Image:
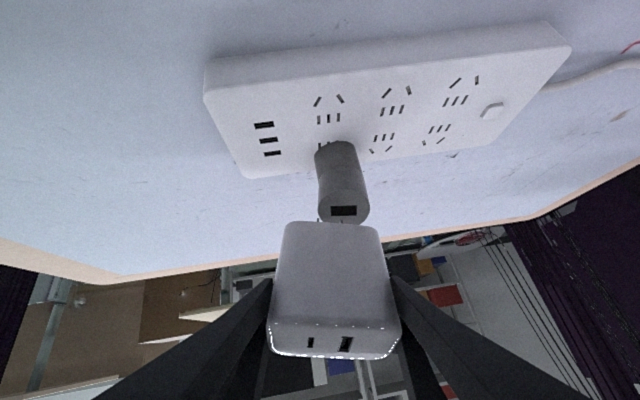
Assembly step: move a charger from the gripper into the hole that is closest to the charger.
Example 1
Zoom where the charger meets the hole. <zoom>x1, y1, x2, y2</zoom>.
<zoom>240, 170, 380, 310</zoom>
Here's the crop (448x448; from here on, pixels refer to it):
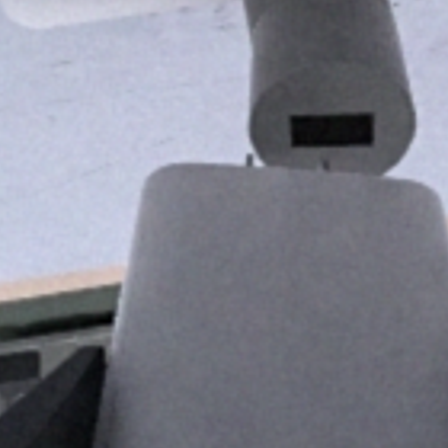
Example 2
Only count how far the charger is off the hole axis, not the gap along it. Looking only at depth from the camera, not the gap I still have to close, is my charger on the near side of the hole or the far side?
It's on the near side.
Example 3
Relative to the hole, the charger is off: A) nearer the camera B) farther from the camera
A
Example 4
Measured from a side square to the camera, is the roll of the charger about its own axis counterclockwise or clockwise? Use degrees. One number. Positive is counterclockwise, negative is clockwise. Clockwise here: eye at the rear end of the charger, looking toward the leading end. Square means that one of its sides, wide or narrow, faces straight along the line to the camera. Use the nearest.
-7.7
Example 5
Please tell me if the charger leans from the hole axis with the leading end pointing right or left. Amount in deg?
0.7 degrees left
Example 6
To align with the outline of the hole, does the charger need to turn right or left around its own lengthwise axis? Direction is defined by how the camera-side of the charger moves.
Left
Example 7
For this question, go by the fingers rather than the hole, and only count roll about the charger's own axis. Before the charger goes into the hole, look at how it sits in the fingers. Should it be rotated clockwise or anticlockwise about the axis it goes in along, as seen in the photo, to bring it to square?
It should be rotated anticlockwise.
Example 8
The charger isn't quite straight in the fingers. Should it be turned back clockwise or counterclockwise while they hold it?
It should be turned back counterclockwise, 7.6 degrees.
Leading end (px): [285, 162]
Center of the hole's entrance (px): [331, 130]
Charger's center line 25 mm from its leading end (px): [288, 271]
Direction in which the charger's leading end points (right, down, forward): [0.01, -0.61, 0.79]
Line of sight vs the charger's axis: 42.3 degrees
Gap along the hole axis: 14.7 mm
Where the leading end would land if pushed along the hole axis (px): [285, 110]
